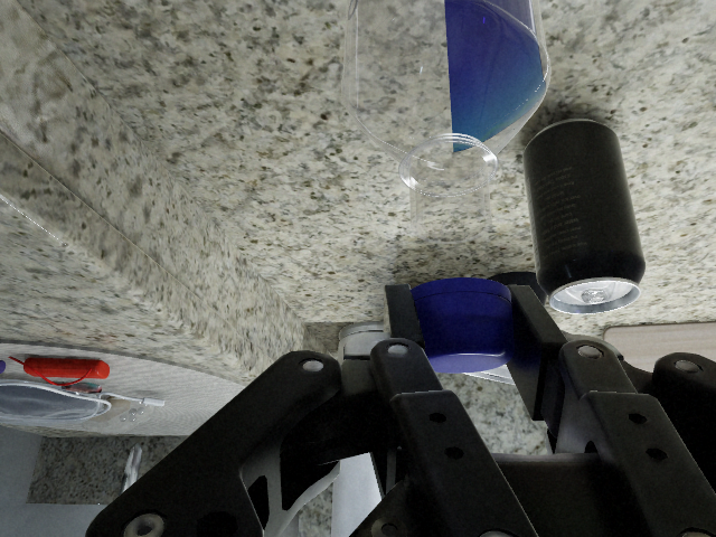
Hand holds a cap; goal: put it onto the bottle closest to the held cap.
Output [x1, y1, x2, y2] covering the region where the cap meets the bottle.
[350, 140, 660, 450]
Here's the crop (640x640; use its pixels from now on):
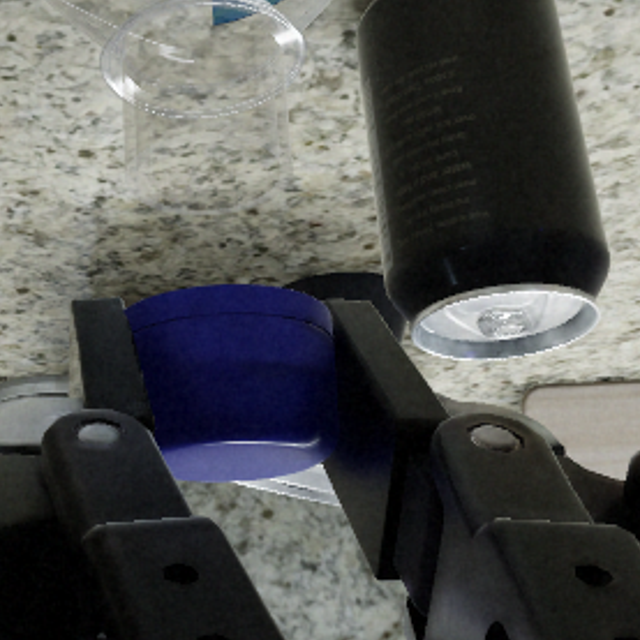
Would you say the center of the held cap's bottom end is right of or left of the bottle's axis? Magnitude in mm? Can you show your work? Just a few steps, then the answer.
Leading end at [220, 322], bottle at [208, 176]
Gap along the axis ≈ 25.7 mm
Pushed straight on, it lands at [211, 162]
Its miss has a component of 3.9 px right
Scale that way ≈ 6.76 px/mm
Offset = 3.9 / 6.76 = 0.6 mm
=> 0.6 mm right
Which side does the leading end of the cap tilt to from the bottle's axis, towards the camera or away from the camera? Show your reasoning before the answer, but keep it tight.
If it were straight, the cap would be seen about 67° from end-on
It's seen about 71° from end-on
Its tail end leans 71 - 67 = 4° away from the camera, so its leading end points towards the camera
=> Towards
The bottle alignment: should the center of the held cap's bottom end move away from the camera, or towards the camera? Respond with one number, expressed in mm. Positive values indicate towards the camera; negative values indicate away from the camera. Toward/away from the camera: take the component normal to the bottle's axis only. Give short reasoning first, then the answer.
Leading end at [220, 322], bottle at [208, 176]
Gap along the axis ≈ 25.7 mm
Pushed straight on, it lands at [211, 162]
Its miss has a component of 13.0 px towards the camera
Scale that way ≈ 3.36 px/mm
Offset = 13.0 / 3.36 = 3.9 mm
=> -3.9
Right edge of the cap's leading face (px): [330, 316]
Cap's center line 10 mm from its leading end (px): [224, 391]
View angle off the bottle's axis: 60°
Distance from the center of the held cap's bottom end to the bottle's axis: 3.9 mm
